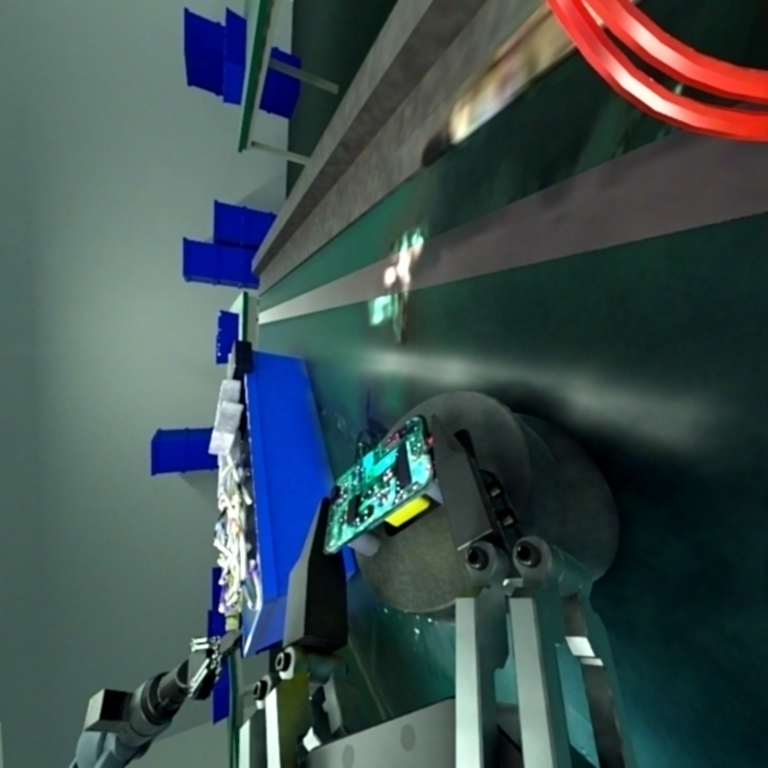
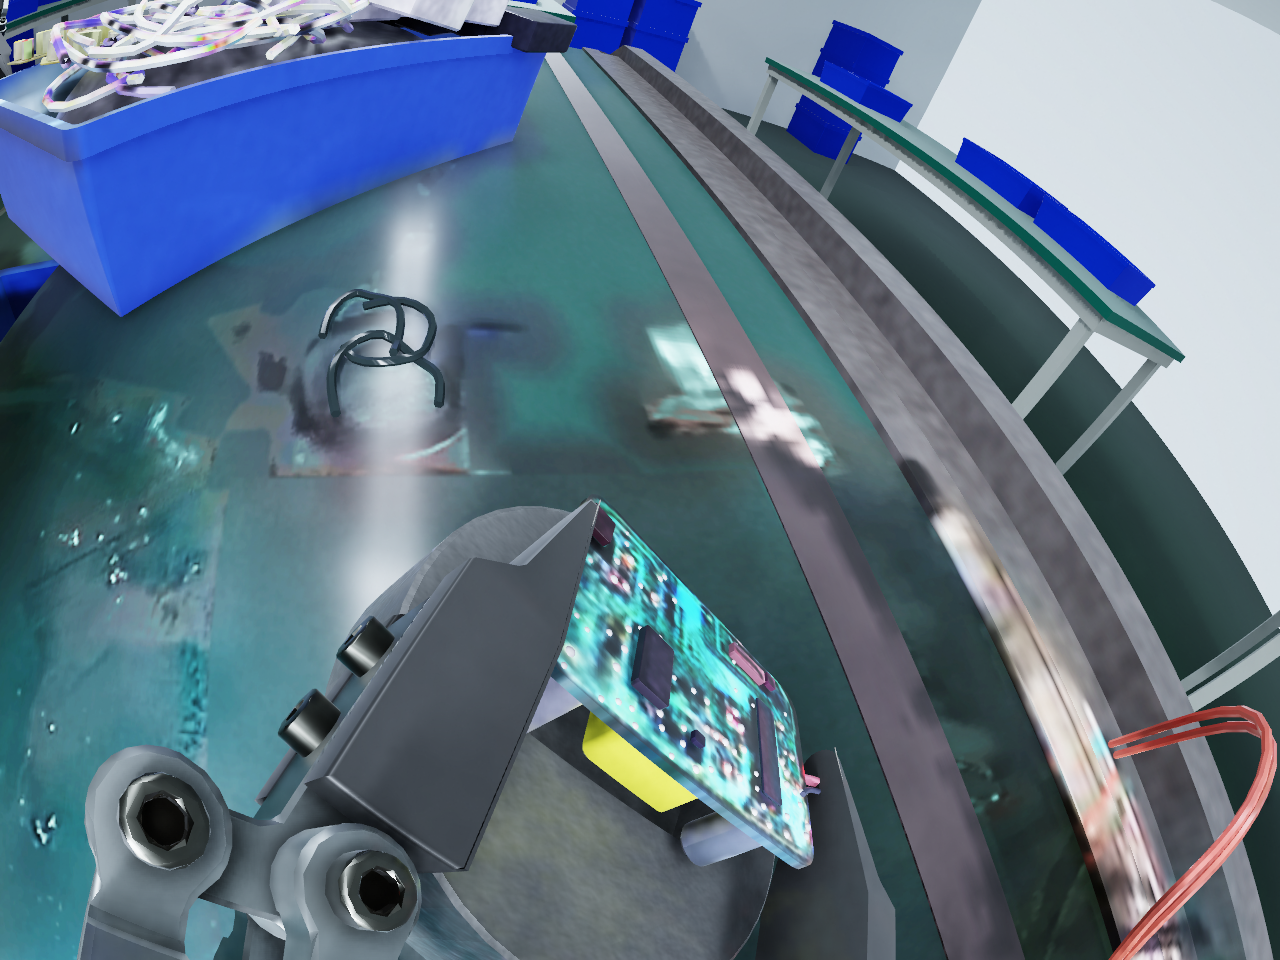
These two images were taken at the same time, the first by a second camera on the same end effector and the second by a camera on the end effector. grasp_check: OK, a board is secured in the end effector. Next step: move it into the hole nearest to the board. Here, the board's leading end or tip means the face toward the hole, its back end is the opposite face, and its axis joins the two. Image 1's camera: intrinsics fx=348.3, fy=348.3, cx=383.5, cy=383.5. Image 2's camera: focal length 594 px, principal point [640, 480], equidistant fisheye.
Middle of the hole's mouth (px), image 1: [424, 483]
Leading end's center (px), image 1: [407, 505]
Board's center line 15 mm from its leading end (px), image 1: [384, 489]
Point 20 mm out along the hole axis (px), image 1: [395, 466]
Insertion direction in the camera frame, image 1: [0.71, 0.52, 0.47]
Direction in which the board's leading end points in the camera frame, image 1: [0.72, 0.59, 0.37]
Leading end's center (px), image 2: [614, 742]
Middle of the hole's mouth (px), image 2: [634, 736]
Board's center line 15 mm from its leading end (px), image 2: [683, 708]
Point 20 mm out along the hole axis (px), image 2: [718, 703]
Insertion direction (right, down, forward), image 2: [-0.74, 0.52, 0.44]
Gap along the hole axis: 5.0 mm
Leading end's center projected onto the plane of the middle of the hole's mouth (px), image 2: [594, 749]
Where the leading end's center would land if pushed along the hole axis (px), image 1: [415, 508]
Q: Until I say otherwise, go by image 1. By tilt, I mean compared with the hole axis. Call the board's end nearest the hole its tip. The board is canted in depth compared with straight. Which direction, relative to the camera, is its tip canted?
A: Toward the camera
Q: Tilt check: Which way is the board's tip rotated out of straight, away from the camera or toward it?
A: The tip is rotated 5° toward the camera.
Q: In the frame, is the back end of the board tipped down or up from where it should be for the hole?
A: up
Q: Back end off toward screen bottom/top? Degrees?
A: Toward screen top, 5°
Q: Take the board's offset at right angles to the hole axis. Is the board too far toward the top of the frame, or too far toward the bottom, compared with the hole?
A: Too far toward the bottom
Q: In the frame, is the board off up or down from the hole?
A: down
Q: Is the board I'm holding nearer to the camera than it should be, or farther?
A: It's nearer than it should be.
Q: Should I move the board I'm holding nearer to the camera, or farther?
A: I should move it farther.
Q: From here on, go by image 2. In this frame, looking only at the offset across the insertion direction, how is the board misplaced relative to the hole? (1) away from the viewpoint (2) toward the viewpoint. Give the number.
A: 2
